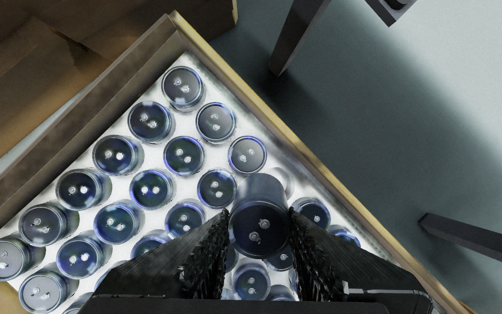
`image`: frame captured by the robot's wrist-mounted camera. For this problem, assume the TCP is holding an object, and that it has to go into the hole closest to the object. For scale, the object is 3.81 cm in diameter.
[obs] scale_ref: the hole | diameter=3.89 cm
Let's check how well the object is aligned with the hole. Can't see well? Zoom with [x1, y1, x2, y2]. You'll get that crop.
[160, 140, 320, 300]
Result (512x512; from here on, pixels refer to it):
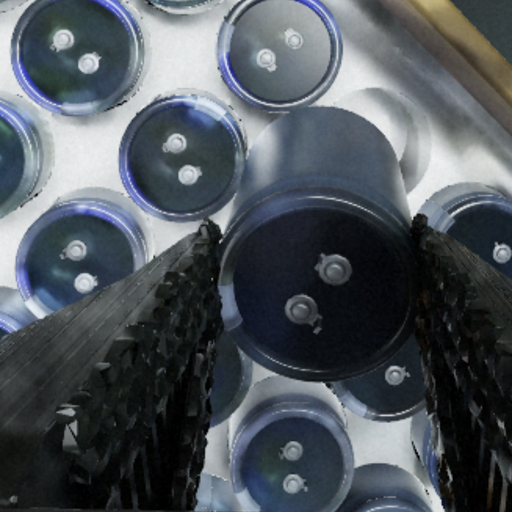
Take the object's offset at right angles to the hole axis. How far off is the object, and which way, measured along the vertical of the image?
1.0 mm toward the top
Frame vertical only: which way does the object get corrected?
Toward the bottom
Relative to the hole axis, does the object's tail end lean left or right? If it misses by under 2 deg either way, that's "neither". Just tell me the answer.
left
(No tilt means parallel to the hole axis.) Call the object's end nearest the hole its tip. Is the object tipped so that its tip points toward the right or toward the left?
Its tip points toward the right.
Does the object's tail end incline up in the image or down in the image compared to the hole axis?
down
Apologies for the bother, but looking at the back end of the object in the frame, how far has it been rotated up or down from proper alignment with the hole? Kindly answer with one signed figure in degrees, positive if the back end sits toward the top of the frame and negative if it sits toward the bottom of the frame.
-13°
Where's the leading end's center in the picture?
[321, 178]
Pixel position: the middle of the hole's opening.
[374, 147]
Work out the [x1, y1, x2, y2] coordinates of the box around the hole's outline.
[315, 87, 432, 206]
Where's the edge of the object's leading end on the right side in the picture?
[400, 182]
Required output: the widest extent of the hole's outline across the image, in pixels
120
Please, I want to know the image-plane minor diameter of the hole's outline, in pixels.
116
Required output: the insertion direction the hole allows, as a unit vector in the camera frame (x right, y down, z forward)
[-0.09, -0.01, 1.00]
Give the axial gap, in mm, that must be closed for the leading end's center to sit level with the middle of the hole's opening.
Unclear from nearly end-on: probably 43 to 68 mm. A look from the side would help.
